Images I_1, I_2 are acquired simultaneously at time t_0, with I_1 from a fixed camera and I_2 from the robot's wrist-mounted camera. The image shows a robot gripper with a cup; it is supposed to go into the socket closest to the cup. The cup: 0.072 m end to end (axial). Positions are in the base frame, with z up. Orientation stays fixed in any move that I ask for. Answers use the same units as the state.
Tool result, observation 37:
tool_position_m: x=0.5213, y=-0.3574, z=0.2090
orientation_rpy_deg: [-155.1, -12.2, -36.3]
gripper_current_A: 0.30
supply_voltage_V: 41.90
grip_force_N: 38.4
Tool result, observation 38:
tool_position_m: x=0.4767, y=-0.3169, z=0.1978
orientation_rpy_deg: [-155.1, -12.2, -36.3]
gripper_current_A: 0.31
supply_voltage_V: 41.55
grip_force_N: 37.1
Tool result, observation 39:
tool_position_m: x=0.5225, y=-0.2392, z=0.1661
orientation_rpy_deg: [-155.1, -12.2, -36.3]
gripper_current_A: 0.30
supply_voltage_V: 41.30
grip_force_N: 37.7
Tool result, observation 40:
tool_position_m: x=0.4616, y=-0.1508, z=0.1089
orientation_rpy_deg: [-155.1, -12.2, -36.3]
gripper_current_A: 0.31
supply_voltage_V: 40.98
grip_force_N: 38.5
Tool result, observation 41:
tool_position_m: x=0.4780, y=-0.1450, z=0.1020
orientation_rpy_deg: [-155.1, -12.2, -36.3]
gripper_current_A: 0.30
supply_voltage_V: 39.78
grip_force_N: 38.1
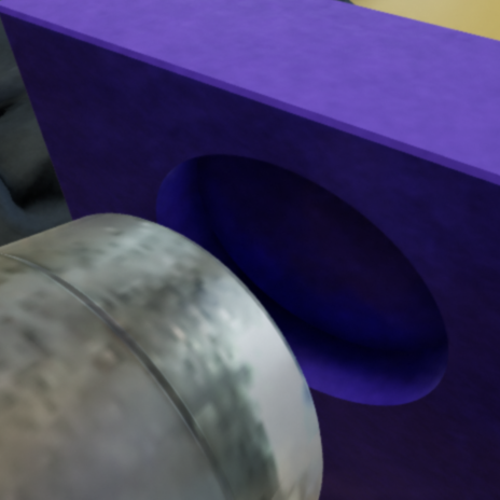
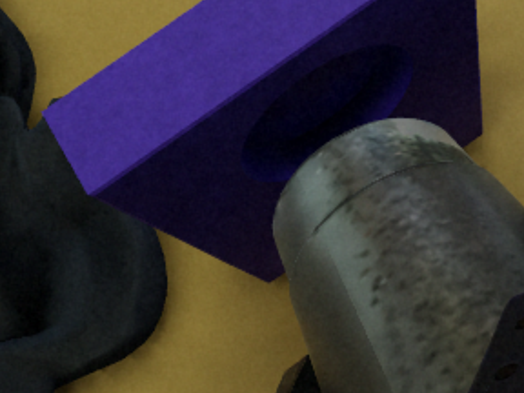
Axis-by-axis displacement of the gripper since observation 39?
x=-0.0445, y=0.0942, z=-0.0641
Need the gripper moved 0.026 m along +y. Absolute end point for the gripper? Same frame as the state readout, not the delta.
x=0.4780, y=-0.1190, z=0.1020
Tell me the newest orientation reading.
[-155.1, -12.2, -36.3]
